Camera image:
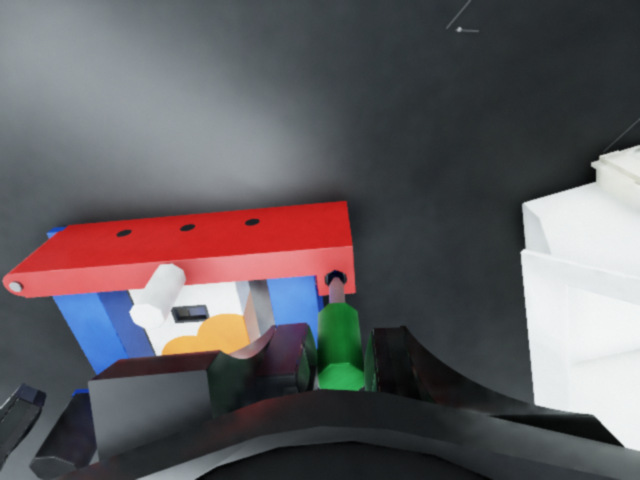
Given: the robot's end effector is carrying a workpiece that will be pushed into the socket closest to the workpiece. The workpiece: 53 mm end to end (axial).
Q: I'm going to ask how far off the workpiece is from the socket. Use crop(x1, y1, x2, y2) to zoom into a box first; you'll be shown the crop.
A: crop(290, 240, 390, 340)
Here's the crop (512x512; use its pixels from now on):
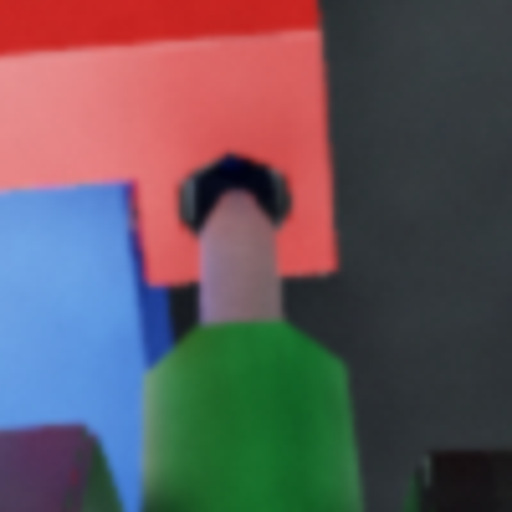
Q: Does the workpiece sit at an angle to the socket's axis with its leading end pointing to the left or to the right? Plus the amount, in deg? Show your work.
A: Leading end at [236, 203]
30 mm back along its center line: [248, 453]
If it were straight, that would be at [252, 469]
The difference has a component of 2.4 px to the left
At about 14.79 px/mm, that's 2.4 / 14.79 = 0.2 mm
Its rear end leans asin(0.2 / 30) = 0° that way
=> 0°
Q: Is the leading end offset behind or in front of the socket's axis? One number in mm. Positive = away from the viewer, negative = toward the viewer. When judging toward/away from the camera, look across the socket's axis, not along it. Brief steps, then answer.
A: Leading end at [236, 203], socket at [234, 205]
Gap along the axis ≈ 2.0 mm
Pushed straight in, it lands at [235, 188]
Its miss has a component of 16.3 px toward the viewer
Scale that way ≈ 9.84 px/mm
Offset = 16.3 / 9.84 = 1.7 mm
=> -1.7
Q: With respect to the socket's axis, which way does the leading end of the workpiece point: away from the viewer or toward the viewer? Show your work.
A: If it were straight, the workpiece would be seen about 37° from end-on
It's seen about 34° from end-on
Its rear end leans 37 - 34 = 3° toward the viewer, so its leading end points away from the viewer
=> Away
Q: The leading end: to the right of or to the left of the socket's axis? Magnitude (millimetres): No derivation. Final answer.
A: Right, 0.2 mm
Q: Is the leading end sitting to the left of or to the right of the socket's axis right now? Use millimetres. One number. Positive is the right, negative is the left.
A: 0.2
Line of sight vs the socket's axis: 37°
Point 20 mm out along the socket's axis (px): [243, 368]
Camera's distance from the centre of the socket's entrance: 16.3 cm
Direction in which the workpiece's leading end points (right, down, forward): [0.01, -0.47, 0.88]
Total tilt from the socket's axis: 3°
